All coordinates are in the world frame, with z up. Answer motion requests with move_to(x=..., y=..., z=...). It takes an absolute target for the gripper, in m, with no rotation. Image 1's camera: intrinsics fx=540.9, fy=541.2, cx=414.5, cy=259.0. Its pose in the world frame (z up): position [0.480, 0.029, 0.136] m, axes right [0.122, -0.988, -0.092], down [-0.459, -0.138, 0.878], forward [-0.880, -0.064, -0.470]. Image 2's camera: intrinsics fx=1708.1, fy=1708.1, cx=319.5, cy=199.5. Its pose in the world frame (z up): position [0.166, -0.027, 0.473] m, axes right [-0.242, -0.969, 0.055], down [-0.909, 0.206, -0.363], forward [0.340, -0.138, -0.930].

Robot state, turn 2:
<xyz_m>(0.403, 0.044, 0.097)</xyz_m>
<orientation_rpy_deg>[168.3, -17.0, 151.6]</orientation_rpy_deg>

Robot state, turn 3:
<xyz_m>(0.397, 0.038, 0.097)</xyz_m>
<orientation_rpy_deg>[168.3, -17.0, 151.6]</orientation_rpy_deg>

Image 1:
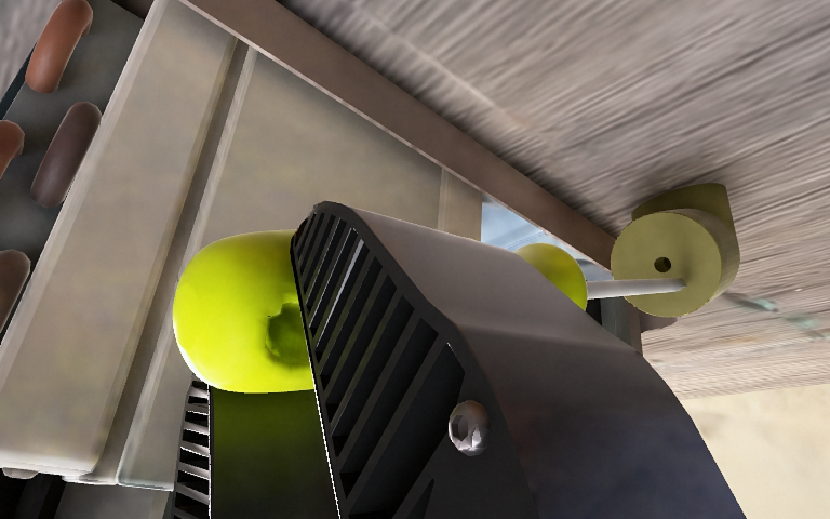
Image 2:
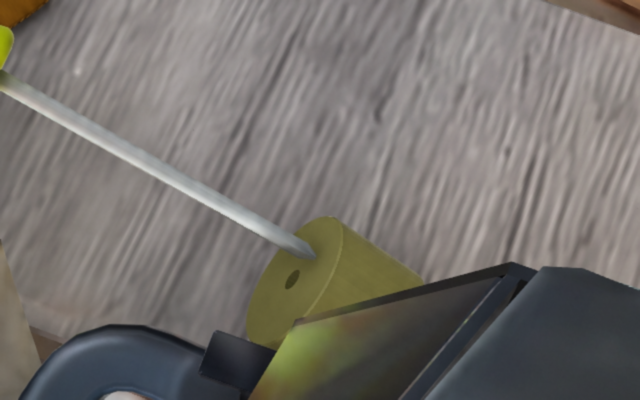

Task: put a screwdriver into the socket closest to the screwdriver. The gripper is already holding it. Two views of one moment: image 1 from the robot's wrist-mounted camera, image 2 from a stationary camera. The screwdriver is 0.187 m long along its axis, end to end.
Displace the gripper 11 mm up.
move_to(x=0.397, y=0.038, z=0.108)
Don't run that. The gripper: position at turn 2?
(0.403, 0.044, 0.097)
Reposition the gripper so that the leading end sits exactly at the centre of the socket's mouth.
move_to(x=0.395, y=0.045, z=0.089)
